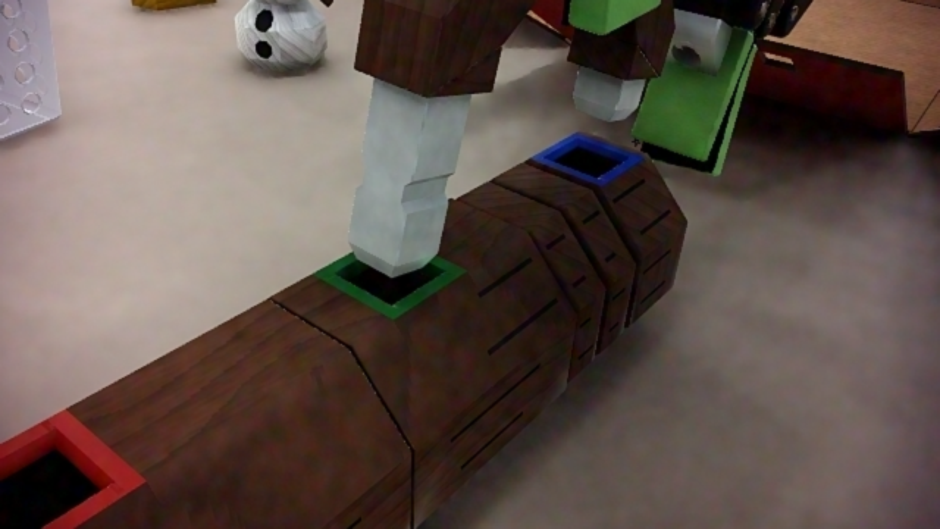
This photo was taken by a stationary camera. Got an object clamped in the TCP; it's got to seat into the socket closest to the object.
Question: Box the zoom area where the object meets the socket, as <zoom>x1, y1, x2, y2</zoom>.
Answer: <zoom>180, 0, 590, 410</zoom>
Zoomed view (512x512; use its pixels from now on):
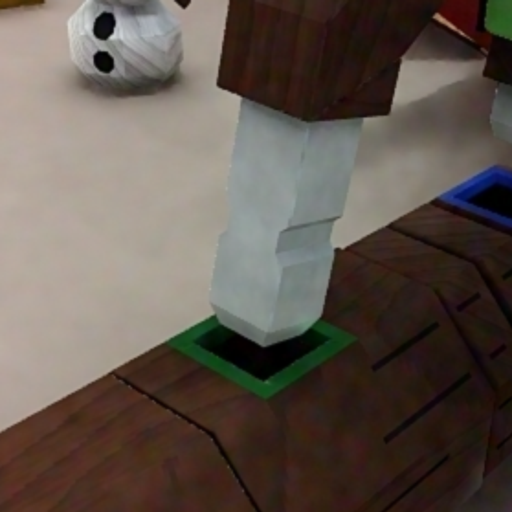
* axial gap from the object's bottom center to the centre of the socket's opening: 5 mm

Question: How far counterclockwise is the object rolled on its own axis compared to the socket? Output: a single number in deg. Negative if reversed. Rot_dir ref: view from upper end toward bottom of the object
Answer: +1

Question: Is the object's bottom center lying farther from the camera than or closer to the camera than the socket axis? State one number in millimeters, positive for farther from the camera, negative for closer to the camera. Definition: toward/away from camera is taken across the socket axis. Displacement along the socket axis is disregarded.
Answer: -5

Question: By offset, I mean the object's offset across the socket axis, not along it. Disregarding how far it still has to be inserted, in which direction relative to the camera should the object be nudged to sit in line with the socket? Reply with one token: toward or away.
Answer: away
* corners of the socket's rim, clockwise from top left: (195, 341), (260, 305), (327, 338), (264, 378)
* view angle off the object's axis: 65°
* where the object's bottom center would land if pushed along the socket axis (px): (261, 358)
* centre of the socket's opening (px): (262, 340)

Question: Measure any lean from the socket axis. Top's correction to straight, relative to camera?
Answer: 9° toward the camera.

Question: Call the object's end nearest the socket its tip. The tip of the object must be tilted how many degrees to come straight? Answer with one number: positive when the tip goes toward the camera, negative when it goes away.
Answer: -9°

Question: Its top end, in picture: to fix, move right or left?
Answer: left

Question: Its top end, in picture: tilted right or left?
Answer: right
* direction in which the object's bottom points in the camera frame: [-0.21, 0.89, 0.40]
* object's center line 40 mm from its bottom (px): (312, 56)
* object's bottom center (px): (261, 329)
